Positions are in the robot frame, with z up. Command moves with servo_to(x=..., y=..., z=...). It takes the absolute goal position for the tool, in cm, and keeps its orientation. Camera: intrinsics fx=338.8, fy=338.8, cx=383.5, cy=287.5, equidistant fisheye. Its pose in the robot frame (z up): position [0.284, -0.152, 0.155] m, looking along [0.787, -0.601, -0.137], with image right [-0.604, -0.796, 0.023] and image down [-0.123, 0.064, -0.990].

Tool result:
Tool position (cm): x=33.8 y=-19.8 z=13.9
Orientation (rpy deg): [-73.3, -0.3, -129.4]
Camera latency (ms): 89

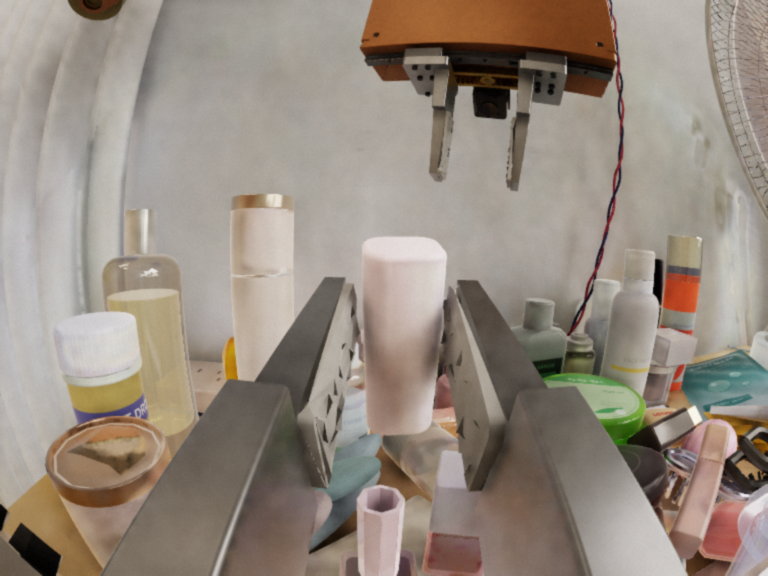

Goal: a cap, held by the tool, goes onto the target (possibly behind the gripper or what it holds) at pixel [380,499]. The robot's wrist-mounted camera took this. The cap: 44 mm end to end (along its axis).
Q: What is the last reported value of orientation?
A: [-73.3, -0.3, -129.4]
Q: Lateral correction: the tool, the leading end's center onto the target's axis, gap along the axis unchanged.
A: servo_to(x=34.1, y=-19.5, z=13.9)
